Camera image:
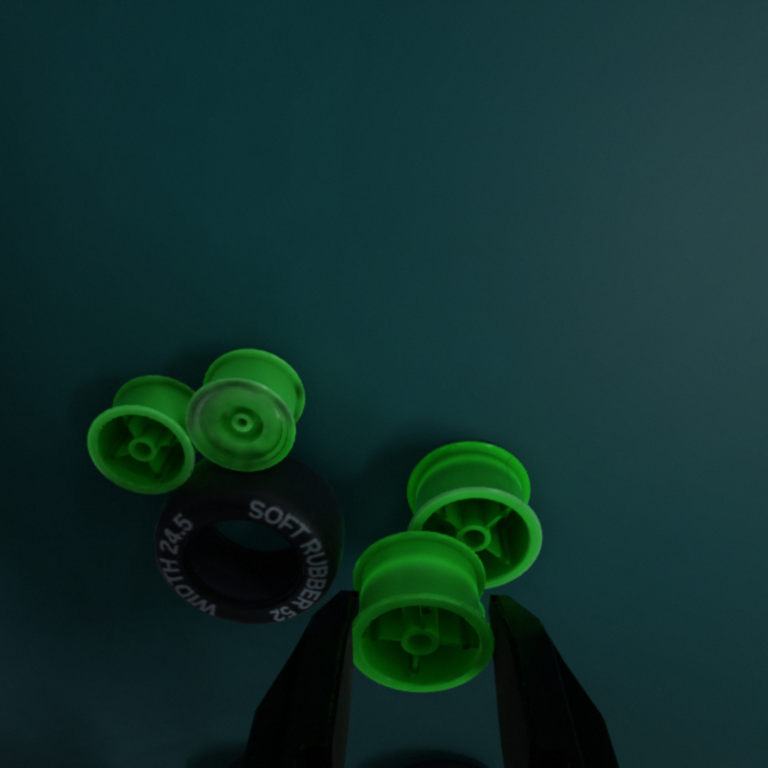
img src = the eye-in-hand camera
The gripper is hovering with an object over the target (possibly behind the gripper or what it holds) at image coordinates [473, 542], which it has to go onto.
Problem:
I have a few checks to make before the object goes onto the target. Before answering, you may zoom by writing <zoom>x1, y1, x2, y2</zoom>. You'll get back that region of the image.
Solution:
<zoom>200, 298, 670, 768</zoom>
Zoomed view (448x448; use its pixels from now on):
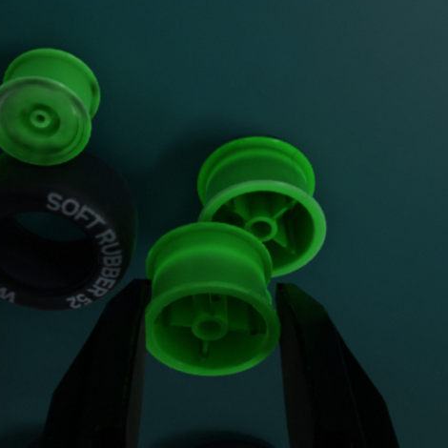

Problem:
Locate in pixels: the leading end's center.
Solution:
[208, 267]

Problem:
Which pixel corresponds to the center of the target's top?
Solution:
[261, 233]

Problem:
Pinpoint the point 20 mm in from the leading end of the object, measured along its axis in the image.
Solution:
[209, 331]

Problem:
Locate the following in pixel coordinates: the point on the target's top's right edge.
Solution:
[327, 230]

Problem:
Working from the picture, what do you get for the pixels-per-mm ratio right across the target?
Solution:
3.8

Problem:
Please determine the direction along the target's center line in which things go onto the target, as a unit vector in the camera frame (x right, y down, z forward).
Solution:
[0.04, -0.48, 0.87]

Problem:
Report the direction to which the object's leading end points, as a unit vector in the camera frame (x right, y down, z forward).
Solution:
[0.03, -0.51, 0.86]

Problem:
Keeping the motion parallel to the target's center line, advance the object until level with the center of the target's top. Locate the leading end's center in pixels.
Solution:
[208, 261]

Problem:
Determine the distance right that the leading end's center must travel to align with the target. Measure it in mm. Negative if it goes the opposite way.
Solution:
14

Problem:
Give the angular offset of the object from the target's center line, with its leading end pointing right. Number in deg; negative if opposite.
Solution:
-0.4

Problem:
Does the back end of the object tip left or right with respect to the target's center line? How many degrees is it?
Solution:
right, 0.4°

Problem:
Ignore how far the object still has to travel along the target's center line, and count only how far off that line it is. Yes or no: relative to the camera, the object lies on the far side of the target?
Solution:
Yes

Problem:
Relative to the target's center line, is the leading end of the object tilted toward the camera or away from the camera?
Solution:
toward

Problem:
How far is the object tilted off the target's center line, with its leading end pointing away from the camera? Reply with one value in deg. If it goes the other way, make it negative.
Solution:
-1.8
